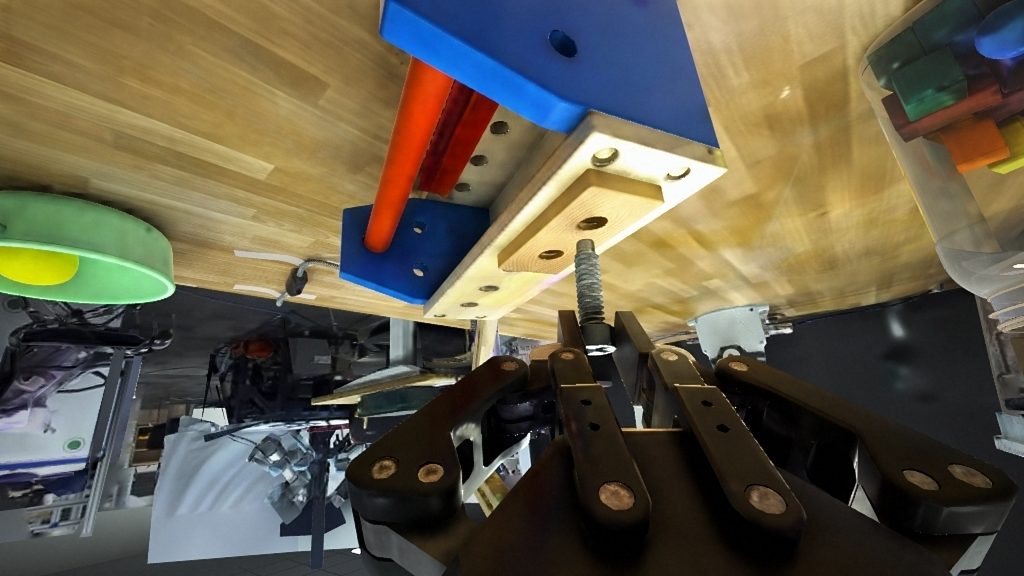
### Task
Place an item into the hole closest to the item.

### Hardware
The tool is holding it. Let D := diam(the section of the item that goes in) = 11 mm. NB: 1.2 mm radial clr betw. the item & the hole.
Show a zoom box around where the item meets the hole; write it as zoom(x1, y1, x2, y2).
zoom(500, 190, 670, 360)
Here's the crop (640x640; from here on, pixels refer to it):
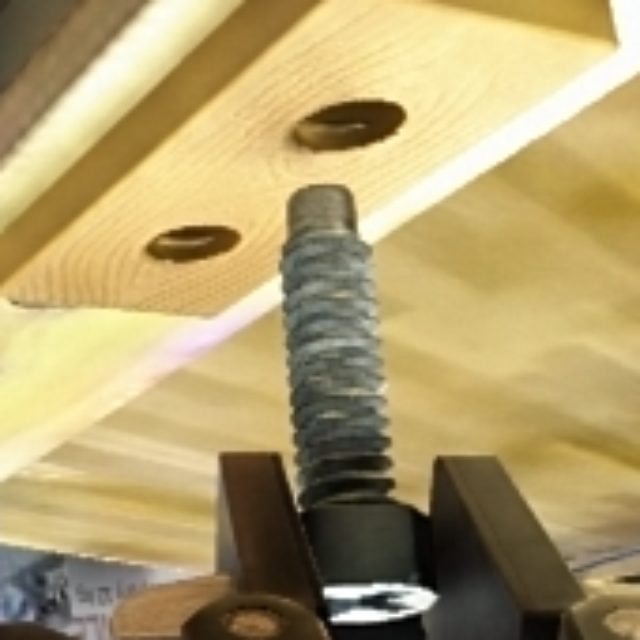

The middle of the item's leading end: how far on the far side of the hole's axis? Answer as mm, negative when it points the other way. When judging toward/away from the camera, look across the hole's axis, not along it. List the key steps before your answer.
Leading end at (319, 196), hole at (350, 127)
Gap along the axis ≈ 5.9 mm
Pushed straight in, it lands at (313, 153)
Its miss has a component of 18.7 px away from the camera
Scale that way ≈ 3.54 px/mm
Offset = 18.7 / 3.54 = 5.3 mm
Final answer: +5.3

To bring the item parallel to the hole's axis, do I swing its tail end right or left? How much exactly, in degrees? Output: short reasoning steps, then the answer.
Leading end at (319, 196)
50 mm back along its center line: (355, 596)
If it were straight, that would be at (383, 598)
The difference has a component of 26.1 px left
At about 9.07 px/mm, that's 26.1 / 9.07 = 2.9 mm
Its tail end leans asin(2.9 / 50) = 3° that way, so its leading end points right
Final answer: 3° right

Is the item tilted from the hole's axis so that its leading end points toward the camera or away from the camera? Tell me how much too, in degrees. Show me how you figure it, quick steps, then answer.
If it were straight, the item would be seen about 66° from end-on
It's seen about 63° from end-on
Its tail end leans 66 - 63 = 3° toward the camera, so its leading end points away from the camera
Final answer: 3° away

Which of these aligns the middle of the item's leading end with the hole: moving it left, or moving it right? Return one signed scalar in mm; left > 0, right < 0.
-4.9

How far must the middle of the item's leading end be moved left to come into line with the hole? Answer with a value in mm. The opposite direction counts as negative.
-4.9

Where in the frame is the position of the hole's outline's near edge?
(346, 101)

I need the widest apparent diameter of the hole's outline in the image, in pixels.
115

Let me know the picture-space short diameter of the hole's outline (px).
49

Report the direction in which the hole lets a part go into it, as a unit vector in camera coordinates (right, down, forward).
[-0.09, -0.94, 0.32]

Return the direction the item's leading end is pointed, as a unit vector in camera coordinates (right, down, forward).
[-0.02, -0.93, 0.36]

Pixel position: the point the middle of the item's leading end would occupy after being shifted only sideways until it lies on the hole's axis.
(357, 171)
